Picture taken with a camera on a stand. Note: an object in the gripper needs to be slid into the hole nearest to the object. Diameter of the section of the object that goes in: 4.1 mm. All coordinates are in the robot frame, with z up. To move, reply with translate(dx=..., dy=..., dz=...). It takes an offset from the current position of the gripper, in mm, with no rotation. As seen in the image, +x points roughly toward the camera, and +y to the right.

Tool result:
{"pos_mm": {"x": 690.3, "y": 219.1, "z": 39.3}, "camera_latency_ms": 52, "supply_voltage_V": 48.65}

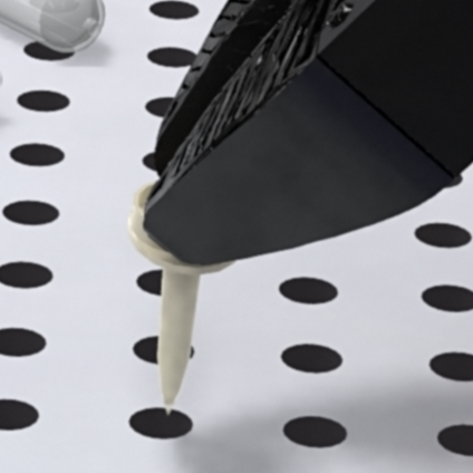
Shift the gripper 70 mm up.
translate(dx=0.0, dy=0.0, dz=70.0)
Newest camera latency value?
52 ms
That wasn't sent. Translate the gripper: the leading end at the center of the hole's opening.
translate(dx=-2.6, dy=-0.8, dz=-2.8)
